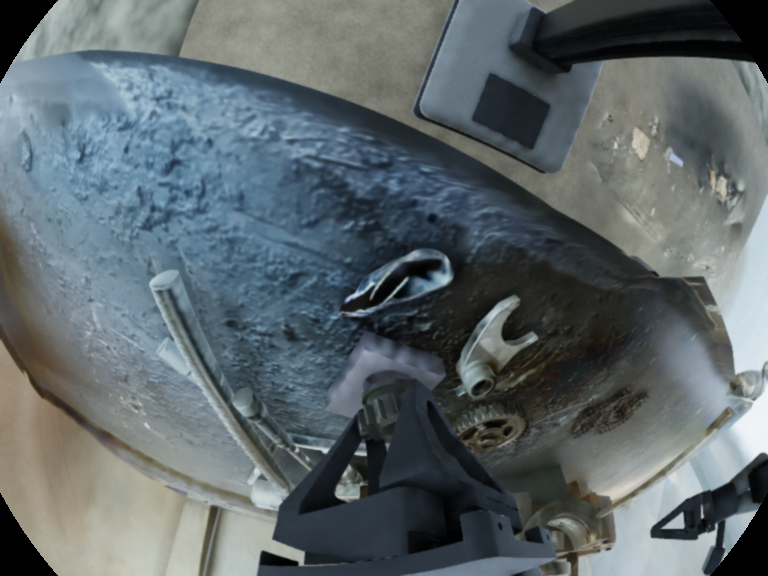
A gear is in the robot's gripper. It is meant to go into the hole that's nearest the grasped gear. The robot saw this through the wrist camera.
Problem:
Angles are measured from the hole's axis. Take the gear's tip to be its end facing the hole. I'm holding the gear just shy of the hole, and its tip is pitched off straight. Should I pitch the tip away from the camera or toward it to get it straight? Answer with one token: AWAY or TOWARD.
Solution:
AWAY

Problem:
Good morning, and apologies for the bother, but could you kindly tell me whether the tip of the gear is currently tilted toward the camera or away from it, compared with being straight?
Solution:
Toward

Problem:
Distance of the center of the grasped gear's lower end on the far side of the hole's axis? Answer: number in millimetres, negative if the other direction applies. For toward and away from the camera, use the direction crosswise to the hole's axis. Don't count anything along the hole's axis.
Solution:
-7

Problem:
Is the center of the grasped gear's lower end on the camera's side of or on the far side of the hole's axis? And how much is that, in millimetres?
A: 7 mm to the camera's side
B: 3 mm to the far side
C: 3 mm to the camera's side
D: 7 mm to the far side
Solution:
A

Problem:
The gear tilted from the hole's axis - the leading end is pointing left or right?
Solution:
Left

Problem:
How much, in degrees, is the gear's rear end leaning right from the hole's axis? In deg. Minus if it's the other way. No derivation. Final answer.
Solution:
12
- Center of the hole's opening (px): (388, 386)
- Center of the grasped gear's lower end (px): (387, 393)
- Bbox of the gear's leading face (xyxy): [361, 378, 413, 405]
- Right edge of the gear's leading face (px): (413, 387)
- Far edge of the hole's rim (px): (388, 401)
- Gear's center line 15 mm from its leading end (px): (394, 416)
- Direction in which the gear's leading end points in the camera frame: [-0.22, -0.64, 0.73]
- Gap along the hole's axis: 10 mm
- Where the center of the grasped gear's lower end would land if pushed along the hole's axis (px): (387, 379)
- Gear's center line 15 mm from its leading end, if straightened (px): (388, 415)
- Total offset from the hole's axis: 7 mm
